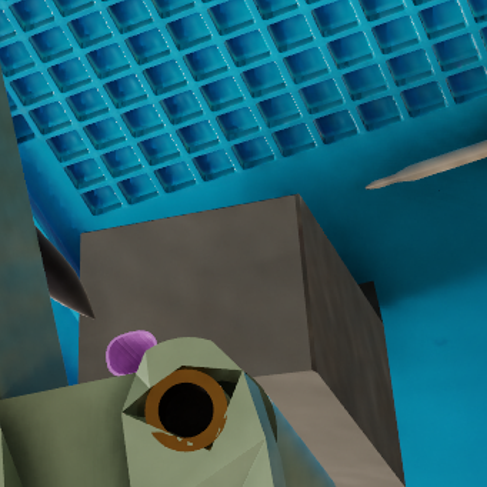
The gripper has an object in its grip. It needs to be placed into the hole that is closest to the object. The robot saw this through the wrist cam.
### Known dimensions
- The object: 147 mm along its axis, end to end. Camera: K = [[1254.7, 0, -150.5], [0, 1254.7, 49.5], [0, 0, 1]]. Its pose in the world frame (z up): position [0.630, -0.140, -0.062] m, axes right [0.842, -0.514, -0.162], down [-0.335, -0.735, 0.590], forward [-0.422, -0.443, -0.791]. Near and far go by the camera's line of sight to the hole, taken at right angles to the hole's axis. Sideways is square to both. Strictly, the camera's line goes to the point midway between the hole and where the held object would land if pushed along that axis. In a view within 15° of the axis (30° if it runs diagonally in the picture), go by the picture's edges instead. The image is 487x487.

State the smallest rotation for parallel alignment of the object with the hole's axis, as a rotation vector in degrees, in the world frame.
[-5, -1, 4]
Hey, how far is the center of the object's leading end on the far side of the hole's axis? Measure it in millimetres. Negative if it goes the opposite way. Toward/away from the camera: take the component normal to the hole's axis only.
-3
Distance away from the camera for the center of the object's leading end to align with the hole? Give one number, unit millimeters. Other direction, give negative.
3
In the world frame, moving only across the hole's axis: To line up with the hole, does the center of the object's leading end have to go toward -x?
yes
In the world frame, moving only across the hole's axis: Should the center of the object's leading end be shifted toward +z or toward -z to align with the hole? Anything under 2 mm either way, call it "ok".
-z
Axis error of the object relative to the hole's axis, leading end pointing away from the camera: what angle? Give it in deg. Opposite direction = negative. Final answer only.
6
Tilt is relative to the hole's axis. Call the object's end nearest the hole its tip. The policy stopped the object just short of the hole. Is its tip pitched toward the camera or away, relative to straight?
Its tip is pitched away from the camera.
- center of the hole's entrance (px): (131, 353)
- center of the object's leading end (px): (93, 317)
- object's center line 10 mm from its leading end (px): (72, 295)
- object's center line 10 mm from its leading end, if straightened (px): (68, 291)
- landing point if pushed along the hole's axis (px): (140, 364)
